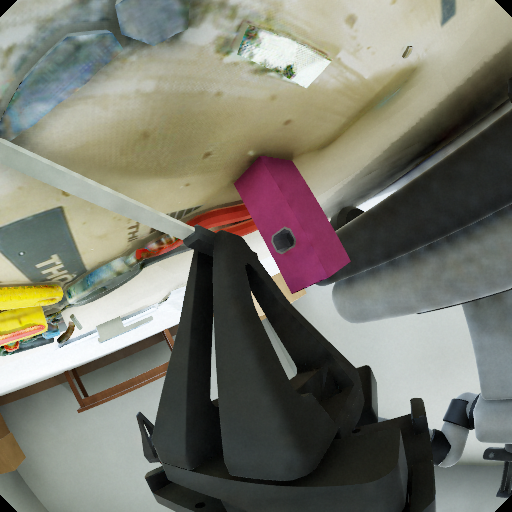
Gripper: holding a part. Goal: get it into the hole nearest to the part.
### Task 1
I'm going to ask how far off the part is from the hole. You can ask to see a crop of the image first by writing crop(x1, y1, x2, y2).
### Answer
crop(230, 200, 330, 300)
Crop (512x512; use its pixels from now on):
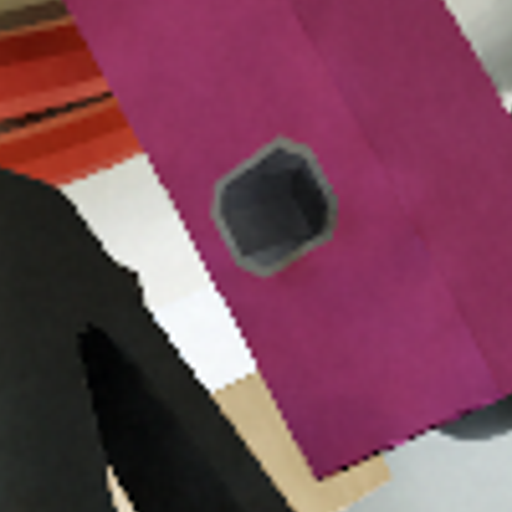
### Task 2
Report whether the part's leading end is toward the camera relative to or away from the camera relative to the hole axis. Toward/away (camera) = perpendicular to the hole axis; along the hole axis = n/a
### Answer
away
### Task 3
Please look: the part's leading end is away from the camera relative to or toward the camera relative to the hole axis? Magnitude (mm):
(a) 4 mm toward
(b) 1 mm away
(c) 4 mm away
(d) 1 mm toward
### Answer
c
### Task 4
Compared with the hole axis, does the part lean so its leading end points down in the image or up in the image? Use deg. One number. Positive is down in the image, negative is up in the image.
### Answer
26
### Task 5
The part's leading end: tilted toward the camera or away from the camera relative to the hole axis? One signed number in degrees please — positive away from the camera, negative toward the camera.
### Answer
13
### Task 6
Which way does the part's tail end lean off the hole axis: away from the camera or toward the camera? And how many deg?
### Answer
toward, 13°
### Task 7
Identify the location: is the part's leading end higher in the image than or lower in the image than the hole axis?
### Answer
lower
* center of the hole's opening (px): (272, 208)
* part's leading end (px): (111, 313)
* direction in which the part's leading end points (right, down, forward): [0.57, 0.26, 0.78]
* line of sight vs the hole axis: 36°
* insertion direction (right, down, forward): [0.65, -0.22, 0.73]
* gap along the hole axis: 22 mm
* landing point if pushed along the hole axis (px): (255, 262)
